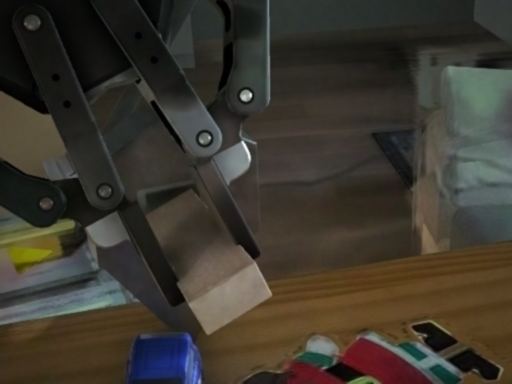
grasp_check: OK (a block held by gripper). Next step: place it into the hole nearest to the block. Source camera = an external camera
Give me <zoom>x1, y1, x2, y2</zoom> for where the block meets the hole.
<zoom>120, 140, 320, 340</zoom>
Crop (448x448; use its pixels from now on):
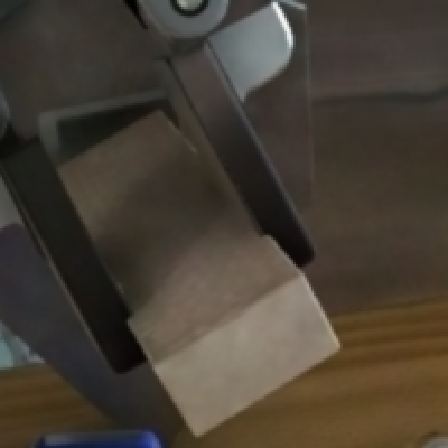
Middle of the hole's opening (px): (132, 146)
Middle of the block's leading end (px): (116, 174)
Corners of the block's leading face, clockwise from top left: (38, 177), (158, 107), (192, 170), (74, 240)
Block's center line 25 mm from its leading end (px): (154, 225)
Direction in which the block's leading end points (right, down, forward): [-0.34, -0.32, 0.88]
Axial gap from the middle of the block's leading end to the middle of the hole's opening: 8.6 mm
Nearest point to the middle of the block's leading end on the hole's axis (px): (146, 165)
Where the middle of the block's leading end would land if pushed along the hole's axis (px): (102, 154)
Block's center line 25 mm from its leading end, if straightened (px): (160, 235)

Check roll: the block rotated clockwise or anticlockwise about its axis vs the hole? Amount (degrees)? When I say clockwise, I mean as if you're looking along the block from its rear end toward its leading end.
21° anticlockwise

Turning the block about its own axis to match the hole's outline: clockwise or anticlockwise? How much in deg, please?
21° clockwise

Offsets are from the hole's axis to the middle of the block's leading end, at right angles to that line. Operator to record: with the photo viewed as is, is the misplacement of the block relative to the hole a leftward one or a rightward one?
Leftward

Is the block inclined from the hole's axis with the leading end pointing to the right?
Yes

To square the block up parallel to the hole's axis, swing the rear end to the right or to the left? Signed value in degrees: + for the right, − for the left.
2

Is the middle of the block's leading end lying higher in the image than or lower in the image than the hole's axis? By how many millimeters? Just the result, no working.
0.7 mm lower

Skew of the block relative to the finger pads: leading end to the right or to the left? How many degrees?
0°

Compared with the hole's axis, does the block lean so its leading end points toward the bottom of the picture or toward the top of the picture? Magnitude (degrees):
4° down
